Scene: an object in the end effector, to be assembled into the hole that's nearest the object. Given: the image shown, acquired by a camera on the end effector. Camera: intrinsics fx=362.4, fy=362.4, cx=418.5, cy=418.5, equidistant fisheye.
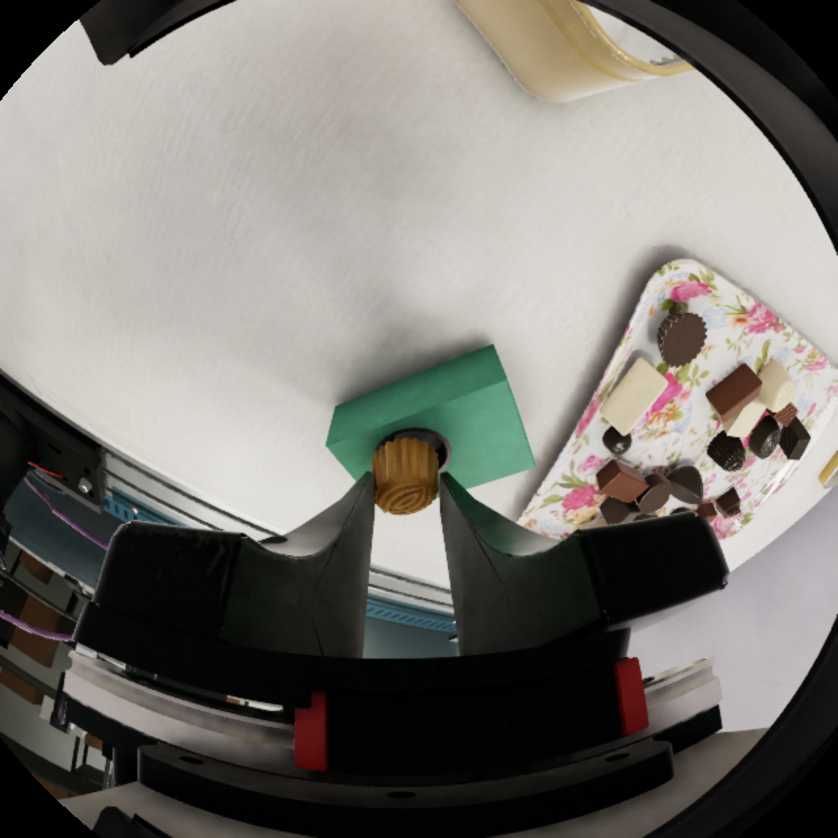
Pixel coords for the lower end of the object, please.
[404, 461]
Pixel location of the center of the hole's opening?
[412, 457]
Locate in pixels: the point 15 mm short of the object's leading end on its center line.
[405, 488]
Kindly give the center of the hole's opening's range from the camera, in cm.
15.9 cm
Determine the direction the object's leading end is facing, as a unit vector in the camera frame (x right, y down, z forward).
[-0.04, -0.64, 0.77]
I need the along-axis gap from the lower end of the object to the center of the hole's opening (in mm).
2.9
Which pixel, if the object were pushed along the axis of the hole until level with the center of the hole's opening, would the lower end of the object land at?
[404, 456]
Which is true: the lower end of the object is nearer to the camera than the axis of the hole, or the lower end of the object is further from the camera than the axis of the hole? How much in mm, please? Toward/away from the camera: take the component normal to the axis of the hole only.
0.1 mm nearer
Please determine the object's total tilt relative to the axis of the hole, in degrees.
1
